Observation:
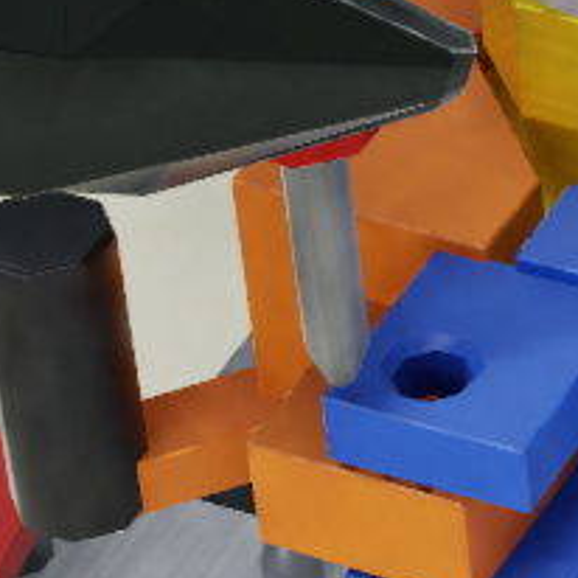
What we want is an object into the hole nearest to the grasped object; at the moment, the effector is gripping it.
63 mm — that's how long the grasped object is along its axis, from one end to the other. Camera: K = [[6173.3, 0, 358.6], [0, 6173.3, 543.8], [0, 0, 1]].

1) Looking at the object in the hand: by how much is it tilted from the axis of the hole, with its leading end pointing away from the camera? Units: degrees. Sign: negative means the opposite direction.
+3

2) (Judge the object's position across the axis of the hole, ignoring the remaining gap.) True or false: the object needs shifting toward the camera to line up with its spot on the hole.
False

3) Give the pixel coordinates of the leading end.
(341, 379)

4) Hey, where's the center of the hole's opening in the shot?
(431, 367)

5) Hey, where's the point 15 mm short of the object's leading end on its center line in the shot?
(327, 263)

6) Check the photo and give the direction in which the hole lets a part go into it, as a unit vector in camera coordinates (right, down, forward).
[0.09, 0.75, 0.66]

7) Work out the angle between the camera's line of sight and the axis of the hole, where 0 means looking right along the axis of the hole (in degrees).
50°

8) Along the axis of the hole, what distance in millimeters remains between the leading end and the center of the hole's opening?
1 mm

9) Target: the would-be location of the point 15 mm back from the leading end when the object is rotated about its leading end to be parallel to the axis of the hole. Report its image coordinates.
(327, 257)

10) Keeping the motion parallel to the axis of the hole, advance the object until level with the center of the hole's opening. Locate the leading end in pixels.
(343, 387)

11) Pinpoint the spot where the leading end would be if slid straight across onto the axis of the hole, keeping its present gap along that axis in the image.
(430, 358)

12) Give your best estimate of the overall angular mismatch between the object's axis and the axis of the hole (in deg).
3°
